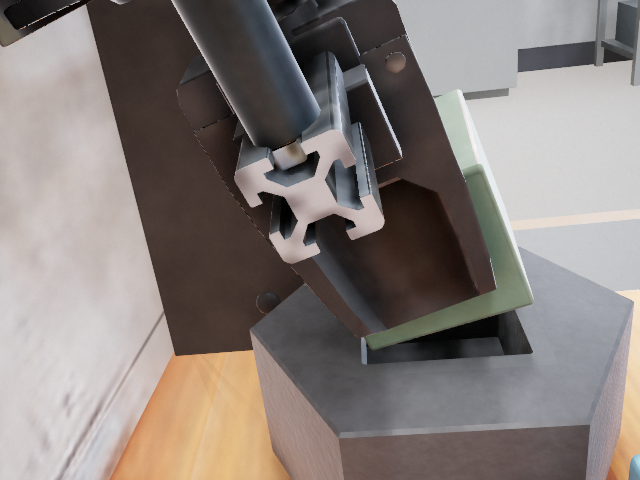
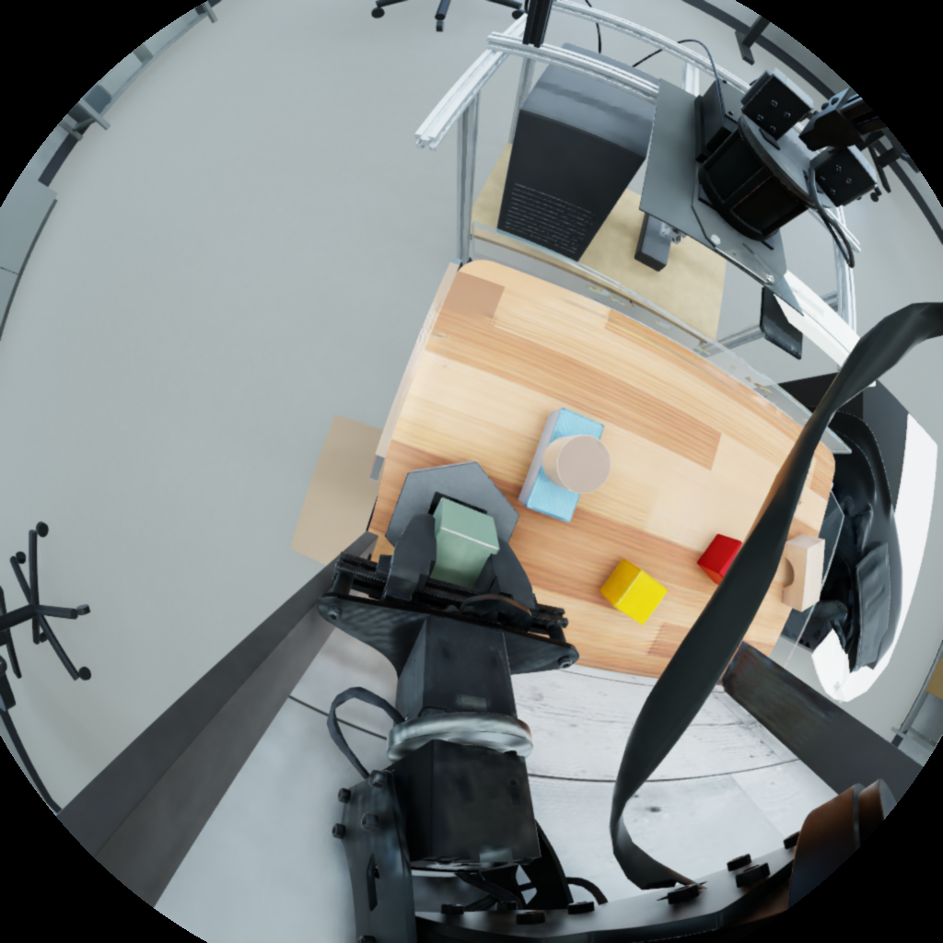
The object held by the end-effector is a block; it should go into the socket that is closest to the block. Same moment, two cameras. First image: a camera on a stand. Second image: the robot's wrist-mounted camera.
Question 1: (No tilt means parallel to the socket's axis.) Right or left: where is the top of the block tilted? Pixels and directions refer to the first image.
left
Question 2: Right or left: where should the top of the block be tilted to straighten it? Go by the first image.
right
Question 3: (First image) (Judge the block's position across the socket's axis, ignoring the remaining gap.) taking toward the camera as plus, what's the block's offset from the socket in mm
+2.0 mm
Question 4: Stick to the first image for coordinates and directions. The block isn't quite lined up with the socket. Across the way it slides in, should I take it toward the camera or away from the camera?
away
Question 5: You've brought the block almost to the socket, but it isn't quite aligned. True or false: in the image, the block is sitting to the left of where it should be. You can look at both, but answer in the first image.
False
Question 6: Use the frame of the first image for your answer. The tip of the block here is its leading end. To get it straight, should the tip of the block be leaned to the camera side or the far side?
Lean it 11° to the camera side.
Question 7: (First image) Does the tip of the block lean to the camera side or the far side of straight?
It leans to the far side, by 11°.
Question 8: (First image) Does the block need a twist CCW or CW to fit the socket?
It needs a 4° twist CCW.
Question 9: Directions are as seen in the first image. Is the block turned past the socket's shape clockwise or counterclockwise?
clockwise
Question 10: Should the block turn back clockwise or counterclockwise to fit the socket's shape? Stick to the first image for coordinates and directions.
counterclockwise
